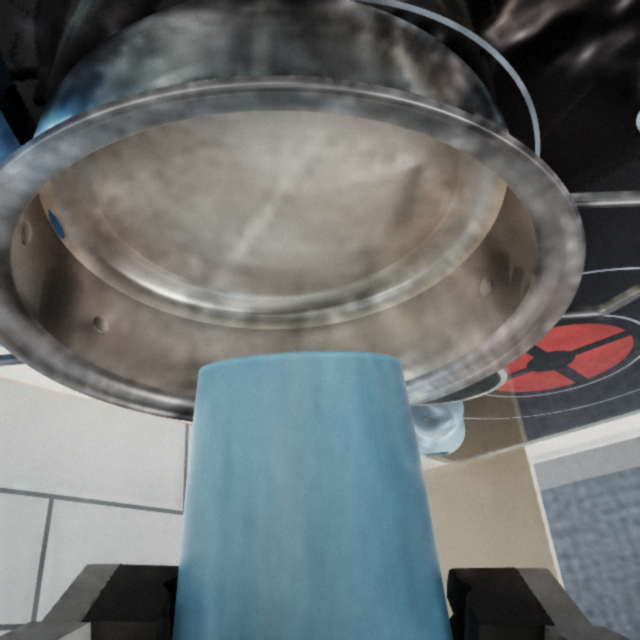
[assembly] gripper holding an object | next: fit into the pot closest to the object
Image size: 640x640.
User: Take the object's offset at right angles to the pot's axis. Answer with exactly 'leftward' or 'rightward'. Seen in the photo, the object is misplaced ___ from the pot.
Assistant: rightward
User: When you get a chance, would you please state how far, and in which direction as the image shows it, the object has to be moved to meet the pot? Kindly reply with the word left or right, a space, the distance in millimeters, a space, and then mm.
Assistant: left 3.9 mm
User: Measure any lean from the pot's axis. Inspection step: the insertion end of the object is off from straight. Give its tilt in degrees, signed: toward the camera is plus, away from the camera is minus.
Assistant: 18.2°
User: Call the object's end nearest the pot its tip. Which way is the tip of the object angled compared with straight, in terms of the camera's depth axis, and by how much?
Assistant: Toward the camera, 18.2°
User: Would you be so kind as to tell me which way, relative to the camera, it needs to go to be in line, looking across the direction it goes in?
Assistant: Away from the camera
